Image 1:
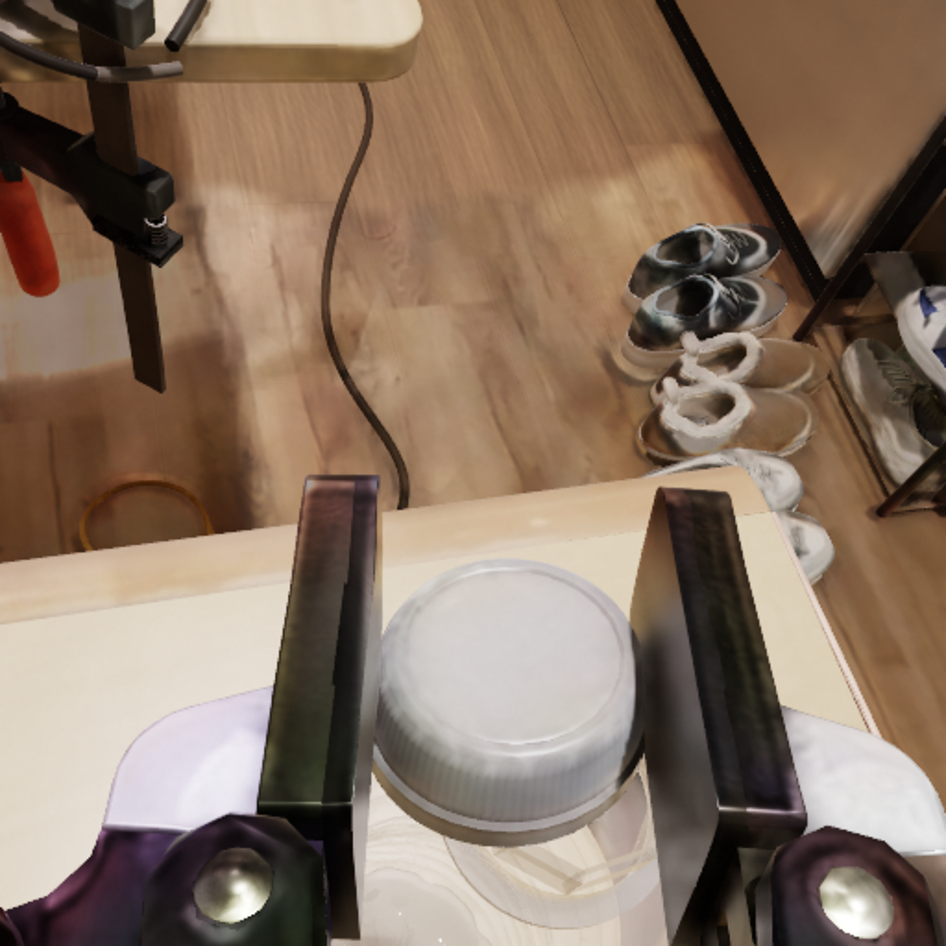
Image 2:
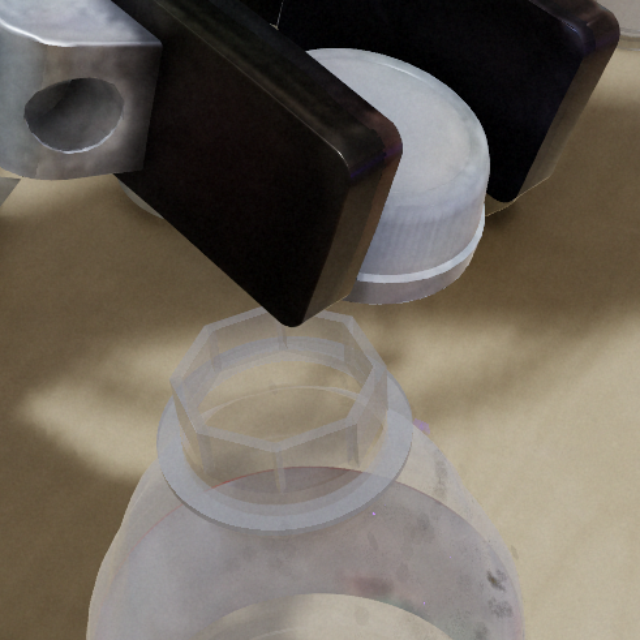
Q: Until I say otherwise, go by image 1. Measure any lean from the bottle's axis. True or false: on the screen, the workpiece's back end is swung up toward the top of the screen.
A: True
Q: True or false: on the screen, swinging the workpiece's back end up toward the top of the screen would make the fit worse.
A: True
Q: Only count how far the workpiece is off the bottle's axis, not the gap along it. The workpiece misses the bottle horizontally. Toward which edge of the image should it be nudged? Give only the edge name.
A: right
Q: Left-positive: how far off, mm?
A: 12.9 mm
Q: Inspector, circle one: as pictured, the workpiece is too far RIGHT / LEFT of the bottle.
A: Left
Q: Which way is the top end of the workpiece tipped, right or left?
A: It's tipped left.
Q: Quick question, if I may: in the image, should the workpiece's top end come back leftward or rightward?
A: It should come back 8° rightward.
